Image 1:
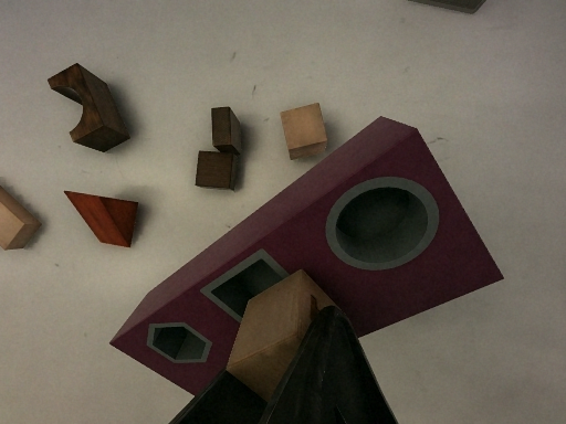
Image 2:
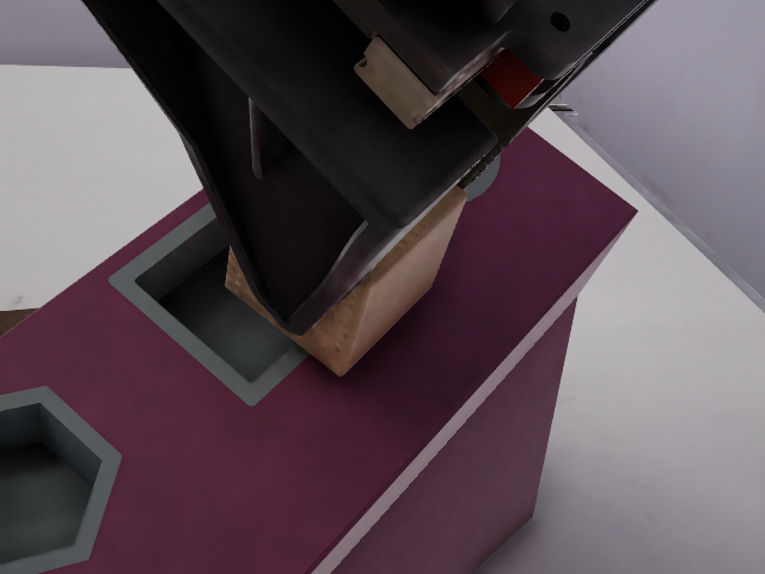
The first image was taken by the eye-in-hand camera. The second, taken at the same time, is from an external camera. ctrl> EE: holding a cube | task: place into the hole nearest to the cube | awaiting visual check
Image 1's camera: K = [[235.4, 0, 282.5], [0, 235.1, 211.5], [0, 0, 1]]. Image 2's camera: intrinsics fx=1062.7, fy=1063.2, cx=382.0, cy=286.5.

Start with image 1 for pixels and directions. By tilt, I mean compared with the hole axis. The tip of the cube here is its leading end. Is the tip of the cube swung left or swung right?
It's swung right.
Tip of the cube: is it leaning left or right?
Right.
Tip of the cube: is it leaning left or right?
Right.
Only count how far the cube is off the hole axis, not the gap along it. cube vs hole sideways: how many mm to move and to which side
16.5 mm, left
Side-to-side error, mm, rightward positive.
16.5 mm
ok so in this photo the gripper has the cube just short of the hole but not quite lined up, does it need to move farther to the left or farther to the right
farther to the left
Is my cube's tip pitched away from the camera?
Yes.
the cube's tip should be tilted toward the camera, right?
yes
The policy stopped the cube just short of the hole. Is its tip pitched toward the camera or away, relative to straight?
Its tip is pitched away from the camera.
